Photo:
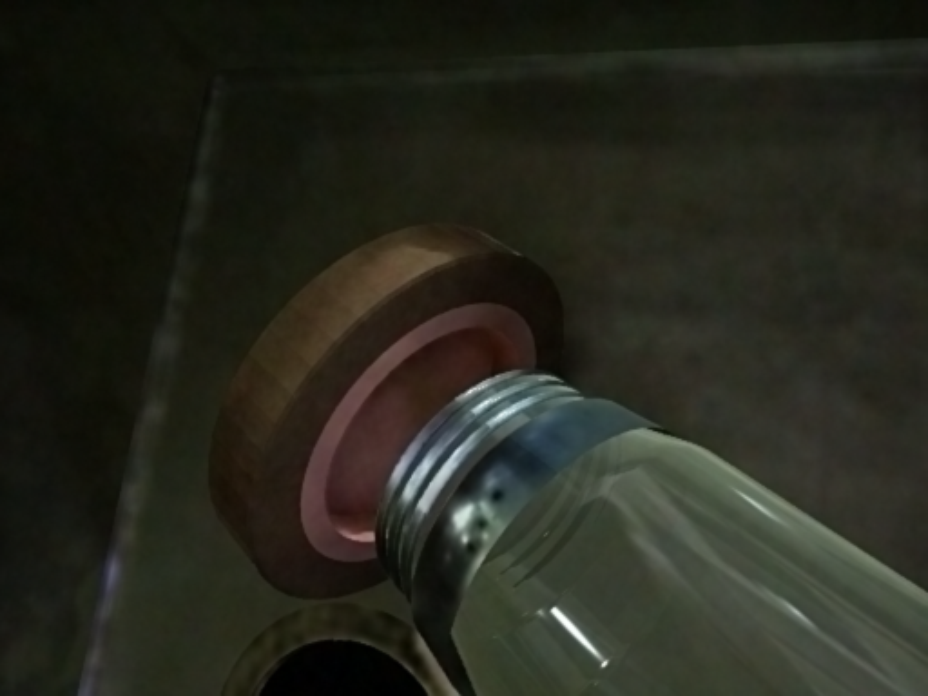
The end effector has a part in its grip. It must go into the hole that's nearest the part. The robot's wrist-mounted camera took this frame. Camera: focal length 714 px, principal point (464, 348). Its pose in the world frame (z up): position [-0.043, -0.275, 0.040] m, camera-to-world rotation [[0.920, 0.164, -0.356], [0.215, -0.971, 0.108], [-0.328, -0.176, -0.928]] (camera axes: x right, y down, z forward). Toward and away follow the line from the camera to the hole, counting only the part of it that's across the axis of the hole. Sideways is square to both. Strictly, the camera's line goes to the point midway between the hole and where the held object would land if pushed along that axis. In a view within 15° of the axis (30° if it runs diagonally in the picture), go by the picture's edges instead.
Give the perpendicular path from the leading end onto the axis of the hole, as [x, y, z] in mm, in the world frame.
[-0.1, -0.2, 0.1]

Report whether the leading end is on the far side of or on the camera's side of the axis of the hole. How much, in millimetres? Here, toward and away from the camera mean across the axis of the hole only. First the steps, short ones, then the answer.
Leading end at (483, 481), hole at (431, 438)
Gap along the axis ≈ 18.8 mm
Pushed straight in, it lands at (432, 437)
Its miss has a component of 0.1 px away from the camera
Scale that way ≈ 2.02 px/mm
Offset = 0.1 / 2.02 = 0.0 mm
So: 0.0 mm

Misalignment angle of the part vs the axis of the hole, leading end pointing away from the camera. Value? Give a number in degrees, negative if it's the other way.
8

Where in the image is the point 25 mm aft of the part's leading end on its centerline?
(555, 547)

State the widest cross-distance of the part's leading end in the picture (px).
263

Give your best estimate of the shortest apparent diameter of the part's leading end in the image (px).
145

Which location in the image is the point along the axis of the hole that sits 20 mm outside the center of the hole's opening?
(486, 485)

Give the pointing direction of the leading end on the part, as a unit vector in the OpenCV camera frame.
[-0.61, -0.45, 0.66]
